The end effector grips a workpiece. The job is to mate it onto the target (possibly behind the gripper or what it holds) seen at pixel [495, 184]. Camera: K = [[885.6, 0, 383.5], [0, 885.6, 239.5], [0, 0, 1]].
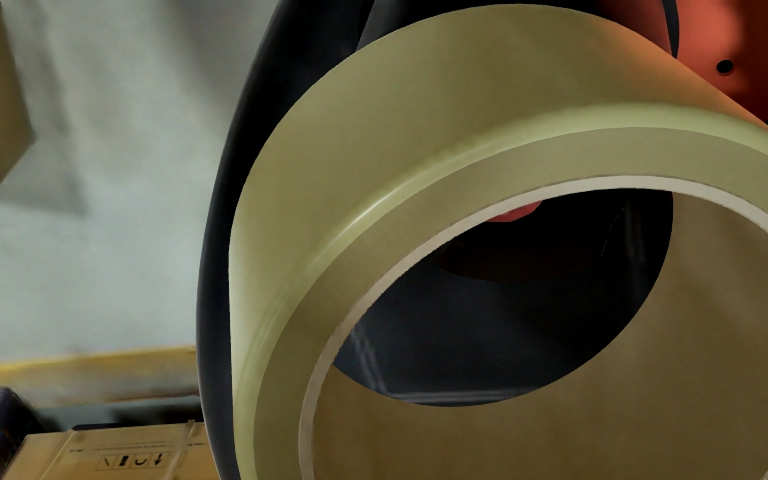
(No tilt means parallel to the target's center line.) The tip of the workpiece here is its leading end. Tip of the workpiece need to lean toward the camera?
Yes
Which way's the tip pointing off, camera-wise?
Away from the camera.
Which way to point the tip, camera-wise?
Toward the camera.
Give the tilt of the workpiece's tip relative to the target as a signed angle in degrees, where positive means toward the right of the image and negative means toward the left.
-19°
